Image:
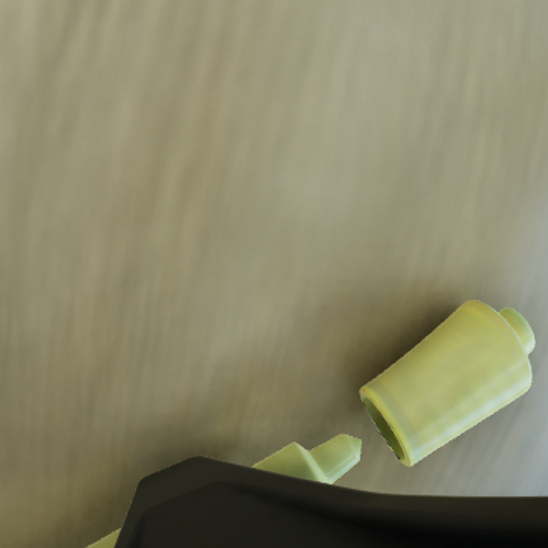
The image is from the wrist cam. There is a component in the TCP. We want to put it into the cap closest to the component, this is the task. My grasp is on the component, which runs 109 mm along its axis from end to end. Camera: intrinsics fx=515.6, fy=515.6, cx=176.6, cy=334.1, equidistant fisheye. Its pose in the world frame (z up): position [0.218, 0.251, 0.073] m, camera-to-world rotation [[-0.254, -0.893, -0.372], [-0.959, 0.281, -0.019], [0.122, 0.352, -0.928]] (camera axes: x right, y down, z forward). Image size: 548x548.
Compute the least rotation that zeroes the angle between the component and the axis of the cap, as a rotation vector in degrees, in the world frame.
[-1, 0, 0]
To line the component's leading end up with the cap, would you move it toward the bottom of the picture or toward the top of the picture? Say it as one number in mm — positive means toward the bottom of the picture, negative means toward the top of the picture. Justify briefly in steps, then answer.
Leading end at (361, 439), cap at (384, 428)
Gap along the axis ≈ 4.5 mm
Pushed straight in, it lands at (385, 423)
Its miss has a component of 3.3 px toward the top of the picture
Scale that way ≈ 6.1 px/mm
Offset = 3.3 / 6.1 = 0.5 mm
So: 0.5
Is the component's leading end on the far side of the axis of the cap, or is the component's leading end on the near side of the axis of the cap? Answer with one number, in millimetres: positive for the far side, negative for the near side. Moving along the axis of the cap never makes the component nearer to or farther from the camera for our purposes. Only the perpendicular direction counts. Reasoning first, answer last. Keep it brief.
Leading end at (361, 439), cap at (384, 428)
Gap along the axis ≈ 4.5 mm
Pushed straight in, it lands at (385, 423)
Its miss has a component of 3.1 px to the near side
Scale that way ≈ 0.88 px/mm
Offset = 3.1 / 0.88 = 3.5 mm
So: -3.5
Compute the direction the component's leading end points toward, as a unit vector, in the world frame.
[0.32, -0.95, -0.02]
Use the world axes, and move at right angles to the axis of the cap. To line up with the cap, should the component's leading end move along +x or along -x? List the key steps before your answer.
Move toward the bottom of the picture ≈ 0.5 mm, along [-0.70, -0.23, 0.67]
Move to the far side ≈ 3.6 mm, along [-0.64, -0.21, -0.74]
x: 0.5 × -0.7 + 3.6 × -0.64 = -2.7 mm
So: -x
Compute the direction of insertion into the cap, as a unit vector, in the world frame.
[0.31, -0.95, 0.00]
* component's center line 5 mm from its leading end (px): (335, 457)
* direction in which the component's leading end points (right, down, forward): [0.83, -0.56, -0.08]
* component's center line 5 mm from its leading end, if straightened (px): (334, 457)
